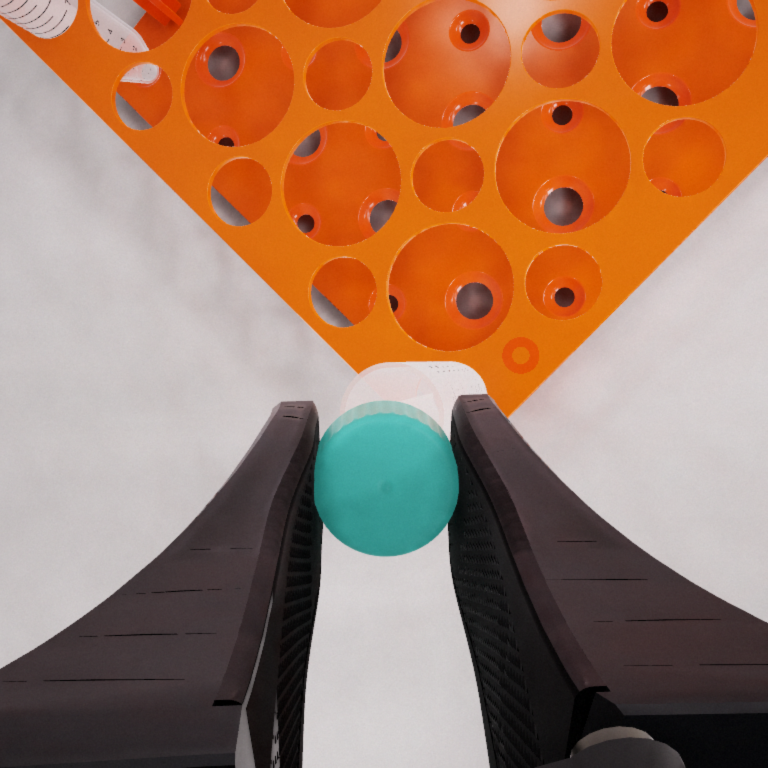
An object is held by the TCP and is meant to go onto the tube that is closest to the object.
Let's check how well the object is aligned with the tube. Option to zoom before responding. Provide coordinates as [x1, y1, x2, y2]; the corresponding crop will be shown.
[280, 310, 620, 650]
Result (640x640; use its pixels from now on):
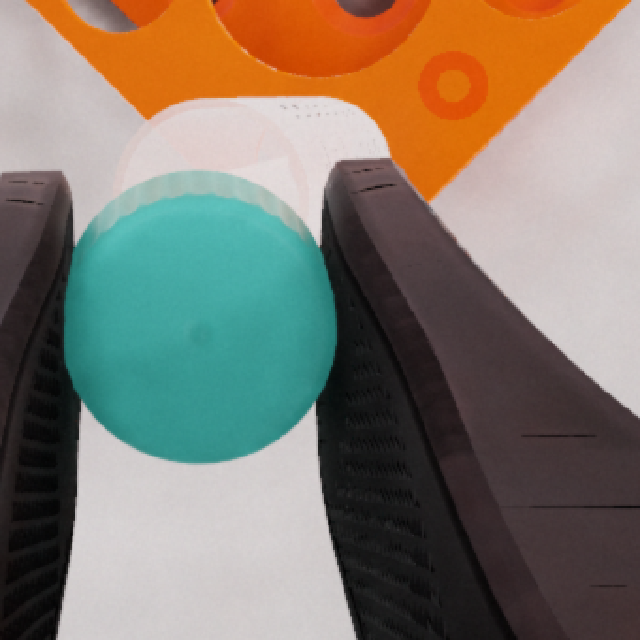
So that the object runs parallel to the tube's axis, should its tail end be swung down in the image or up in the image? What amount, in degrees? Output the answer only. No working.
4 degrees up
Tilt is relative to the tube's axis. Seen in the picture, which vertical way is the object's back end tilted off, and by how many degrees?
Down, 4°
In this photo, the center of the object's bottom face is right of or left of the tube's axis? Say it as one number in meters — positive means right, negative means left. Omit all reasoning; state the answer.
0.0004
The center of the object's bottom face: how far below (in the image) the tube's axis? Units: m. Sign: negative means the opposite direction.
0.0077
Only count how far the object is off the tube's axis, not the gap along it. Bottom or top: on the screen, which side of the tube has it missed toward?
bottom
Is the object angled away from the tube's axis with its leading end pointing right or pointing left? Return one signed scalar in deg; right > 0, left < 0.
-14
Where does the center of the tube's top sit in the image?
(209, 199)
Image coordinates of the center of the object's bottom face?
(197, 301)
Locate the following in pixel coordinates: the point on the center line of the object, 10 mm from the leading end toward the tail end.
(199, 331)
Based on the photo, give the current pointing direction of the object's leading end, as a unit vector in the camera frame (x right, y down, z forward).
[-0.02, -0.11, 0.99]
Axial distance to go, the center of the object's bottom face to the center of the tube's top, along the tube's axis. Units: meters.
Unclear from nearly end-on: roughly 0.0000 to 0.0080 m. A look from the side would help.
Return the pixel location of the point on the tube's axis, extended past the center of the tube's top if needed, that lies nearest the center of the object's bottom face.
(191, 205)
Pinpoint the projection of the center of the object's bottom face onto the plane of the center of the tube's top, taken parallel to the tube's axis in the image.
(213, 290)
